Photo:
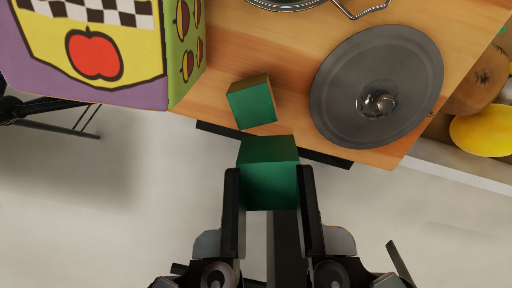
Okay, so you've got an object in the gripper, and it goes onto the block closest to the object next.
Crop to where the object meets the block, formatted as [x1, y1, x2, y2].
[170, 50, 350, 230]
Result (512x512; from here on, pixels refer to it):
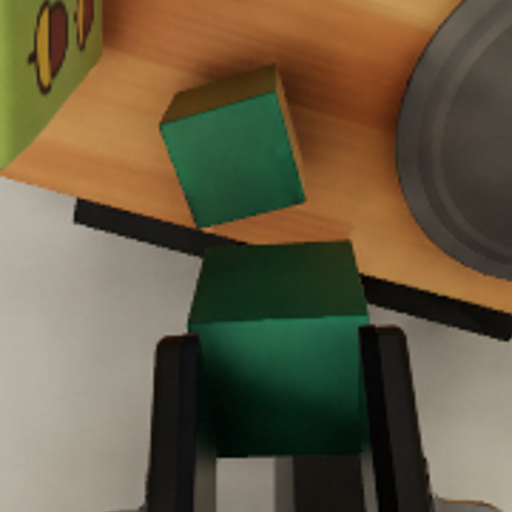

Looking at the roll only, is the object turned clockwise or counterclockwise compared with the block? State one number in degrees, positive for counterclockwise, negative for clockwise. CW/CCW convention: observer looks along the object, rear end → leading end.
-12

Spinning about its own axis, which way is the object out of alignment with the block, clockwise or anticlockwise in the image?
It's out clockwise.

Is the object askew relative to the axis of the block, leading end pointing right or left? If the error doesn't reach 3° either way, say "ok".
ok

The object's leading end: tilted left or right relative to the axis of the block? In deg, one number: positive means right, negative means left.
1

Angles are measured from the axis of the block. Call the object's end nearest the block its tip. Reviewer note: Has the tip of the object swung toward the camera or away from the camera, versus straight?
The tip has swung 4° away from the camera.

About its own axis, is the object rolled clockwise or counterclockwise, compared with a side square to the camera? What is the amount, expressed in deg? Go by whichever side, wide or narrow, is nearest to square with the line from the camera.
3° counterclockwise

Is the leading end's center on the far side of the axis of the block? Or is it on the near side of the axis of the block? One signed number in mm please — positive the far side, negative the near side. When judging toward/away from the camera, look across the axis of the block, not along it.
16.9

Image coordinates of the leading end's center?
[282, 305]

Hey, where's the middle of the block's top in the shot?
[233, 165]

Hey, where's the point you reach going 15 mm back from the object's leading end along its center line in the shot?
[282, 345]

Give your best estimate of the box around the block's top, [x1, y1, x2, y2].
[156, 90, 307, 231]

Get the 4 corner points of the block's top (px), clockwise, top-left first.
[156, 125], [275, 90], [307, 203], [196, 231]

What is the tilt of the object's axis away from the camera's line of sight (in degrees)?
30

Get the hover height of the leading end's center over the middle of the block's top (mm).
34.9

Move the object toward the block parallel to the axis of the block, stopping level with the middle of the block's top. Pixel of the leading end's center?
[281, 230]

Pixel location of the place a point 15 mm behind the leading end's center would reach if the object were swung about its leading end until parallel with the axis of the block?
[282, 349]
